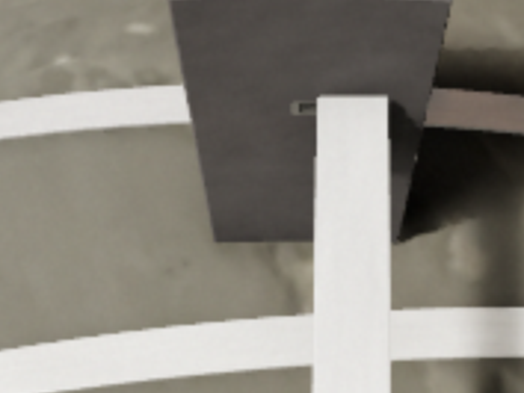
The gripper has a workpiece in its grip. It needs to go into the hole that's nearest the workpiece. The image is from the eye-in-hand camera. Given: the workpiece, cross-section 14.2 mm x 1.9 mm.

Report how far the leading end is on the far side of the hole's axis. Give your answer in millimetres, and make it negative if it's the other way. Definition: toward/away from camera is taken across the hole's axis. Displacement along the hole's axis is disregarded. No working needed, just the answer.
-4
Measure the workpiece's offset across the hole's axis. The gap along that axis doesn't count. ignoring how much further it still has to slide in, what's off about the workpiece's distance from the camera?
it's too close
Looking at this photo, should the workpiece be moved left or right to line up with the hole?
It should be moved left.
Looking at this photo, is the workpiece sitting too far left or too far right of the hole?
It's sitting too far right.
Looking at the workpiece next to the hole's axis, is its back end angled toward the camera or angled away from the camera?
Away
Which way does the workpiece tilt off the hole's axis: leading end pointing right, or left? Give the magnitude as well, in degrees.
Right, 0.5°
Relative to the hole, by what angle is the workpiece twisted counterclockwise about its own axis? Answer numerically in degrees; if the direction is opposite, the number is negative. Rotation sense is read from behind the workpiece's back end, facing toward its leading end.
3.9
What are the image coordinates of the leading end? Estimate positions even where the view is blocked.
(352, 99)
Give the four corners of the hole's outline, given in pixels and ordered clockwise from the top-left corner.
(299, 103), (379, 104), (377, 115), (299, 114)
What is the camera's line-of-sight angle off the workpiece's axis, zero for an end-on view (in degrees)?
55.2°
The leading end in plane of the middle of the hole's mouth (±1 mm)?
Yes
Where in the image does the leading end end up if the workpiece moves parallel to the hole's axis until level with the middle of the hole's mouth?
(352, 96)
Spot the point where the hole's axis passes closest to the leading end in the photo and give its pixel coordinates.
(339, 111)
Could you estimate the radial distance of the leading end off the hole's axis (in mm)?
5 mm
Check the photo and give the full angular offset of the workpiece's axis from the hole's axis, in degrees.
3.2°
